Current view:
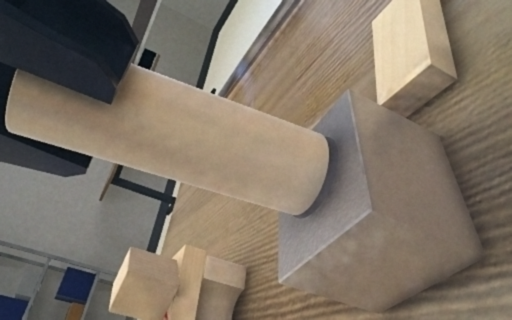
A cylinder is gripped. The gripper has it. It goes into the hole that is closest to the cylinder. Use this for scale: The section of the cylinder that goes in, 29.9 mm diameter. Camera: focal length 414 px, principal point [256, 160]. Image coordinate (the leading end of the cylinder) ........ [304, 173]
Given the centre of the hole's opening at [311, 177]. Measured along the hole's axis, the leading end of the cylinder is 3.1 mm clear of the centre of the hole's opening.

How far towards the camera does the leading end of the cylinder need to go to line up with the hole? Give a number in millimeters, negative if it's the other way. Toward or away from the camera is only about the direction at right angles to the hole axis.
-0.3
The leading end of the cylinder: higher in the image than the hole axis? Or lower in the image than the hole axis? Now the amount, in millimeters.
higher, 0.2 mm
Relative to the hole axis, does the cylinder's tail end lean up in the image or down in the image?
down
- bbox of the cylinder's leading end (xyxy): [284, 133, 329, 215]
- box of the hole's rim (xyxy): [288, 136, 338, 218]
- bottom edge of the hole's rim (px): [294, 217]
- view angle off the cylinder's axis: 64°
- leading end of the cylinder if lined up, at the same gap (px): [304, 173]
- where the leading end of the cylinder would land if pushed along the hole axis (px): [312, 176]
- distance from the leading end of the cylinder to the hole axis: 0.4 mm
